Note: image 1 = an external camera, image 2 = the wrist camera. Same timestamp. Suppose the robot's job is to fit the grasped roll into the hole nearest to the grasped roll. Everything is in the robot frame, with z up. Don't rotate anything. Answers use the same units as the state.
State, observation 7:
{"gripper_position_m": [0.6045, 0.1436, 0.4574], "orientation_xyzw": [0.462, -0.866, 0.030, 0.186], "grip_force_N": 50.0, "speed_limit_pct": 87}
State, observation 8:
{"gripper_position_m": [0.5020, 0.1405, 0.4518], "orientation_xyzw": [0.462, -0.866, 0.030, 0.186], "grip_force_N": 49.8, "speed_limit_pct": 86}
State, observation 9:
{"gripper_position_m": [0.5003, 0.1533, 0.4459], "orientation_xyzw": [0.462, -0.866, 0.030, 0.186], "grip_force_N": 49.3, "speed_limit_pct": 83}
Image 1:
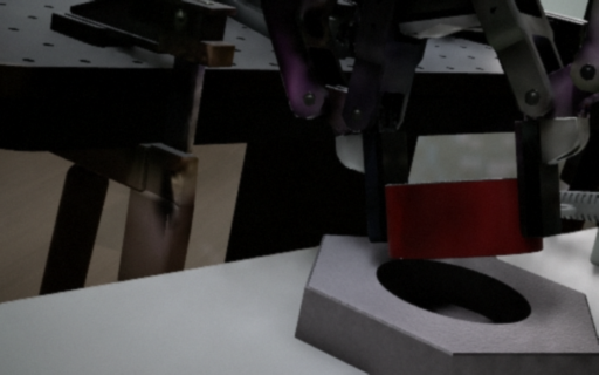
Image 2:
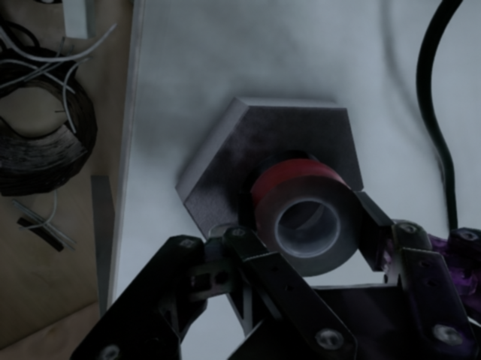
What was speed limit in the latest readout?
83%
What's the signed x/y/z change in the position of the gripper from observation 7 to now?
[-0.1042, 0.0097, -0.0115]
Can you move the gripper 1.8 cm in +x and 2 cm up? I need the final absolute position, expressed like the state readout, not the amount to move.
[0.5183, 0.1533, 0.4659]
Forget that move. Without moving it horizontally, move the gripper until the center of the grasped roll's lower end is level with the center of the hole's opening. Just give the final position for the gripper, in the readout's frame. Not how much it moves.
[0.5003, 0.1533, 0.4325]
